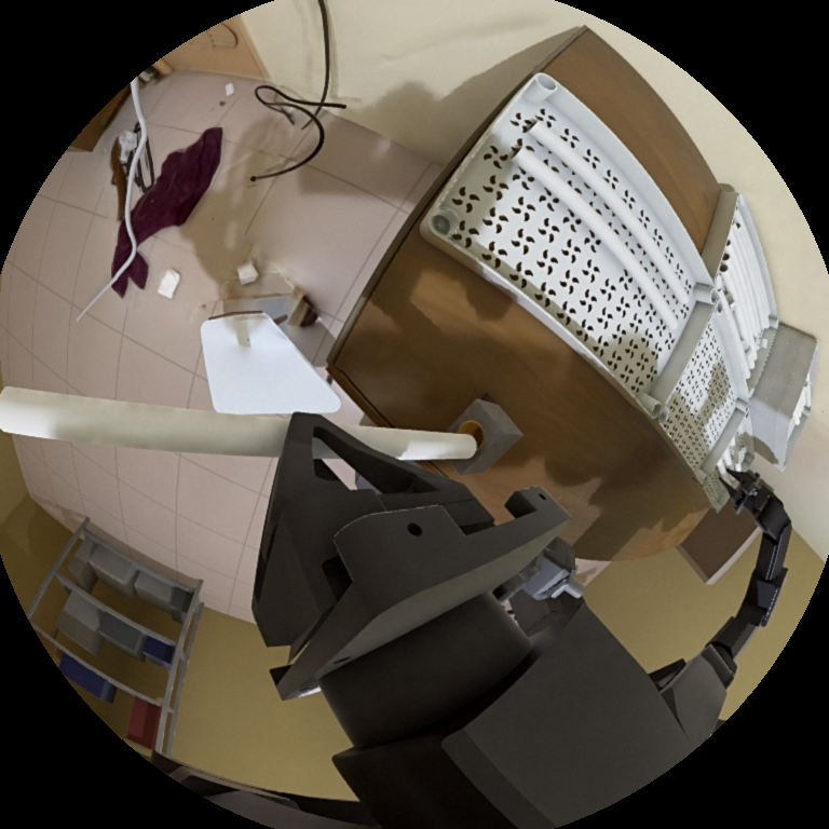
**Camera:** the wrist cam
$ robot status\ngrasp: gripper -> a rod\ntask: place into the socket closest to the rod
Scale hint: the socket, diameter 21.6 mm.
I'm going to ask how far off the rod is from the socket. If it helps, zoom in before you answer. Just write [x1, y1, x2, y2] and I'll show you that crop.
[410, 380, 520, 490]
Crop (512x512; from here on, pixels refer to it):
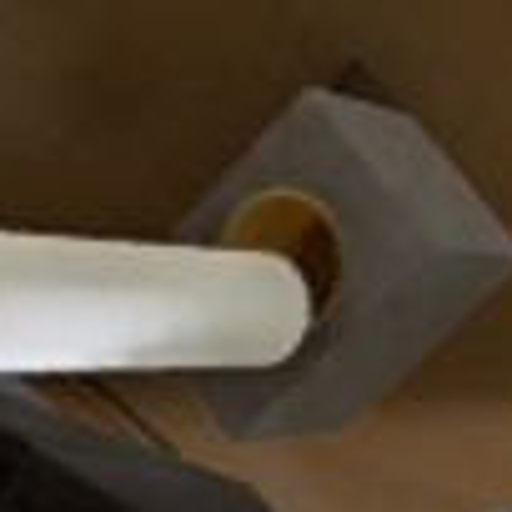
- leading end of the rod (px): (263, 309)
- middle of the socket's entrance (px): (279, 264)
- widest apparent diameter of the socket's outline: 138 px
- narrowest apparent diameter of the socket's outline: 118 px
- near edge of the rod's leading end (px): (308, 311)
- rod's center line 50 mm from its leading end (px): (28, 302)
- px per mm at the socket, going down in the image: 6.4
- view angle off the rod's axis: 37°
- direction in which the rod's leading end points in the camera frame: [0.73, 0.09, 0.68]
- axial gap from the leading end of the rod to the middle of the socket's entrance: 4.9 mm
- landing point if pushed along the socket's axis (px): (278, 309)
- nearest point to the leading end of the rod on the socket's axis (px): (263, 262)
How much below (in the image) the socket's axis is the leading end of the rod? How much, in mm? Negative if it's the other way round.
7.1
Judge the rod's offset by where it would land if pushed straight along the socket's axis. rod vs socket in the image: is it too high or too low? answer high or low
low
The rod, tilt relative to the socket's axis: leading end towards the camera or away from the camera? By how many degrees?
towards, 6°
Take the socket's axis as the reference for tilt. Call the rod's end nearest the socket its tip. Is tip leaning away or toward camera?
toward
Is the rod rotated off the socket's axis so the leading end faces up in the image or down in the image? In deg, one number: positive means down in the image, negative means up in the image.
0
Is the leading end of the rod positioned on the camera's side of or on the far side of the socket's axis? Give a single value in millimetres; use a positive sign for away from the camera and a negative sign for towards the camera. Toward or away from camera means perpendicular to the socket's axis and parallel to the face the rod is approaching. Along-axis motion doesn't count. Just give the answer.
-0.2
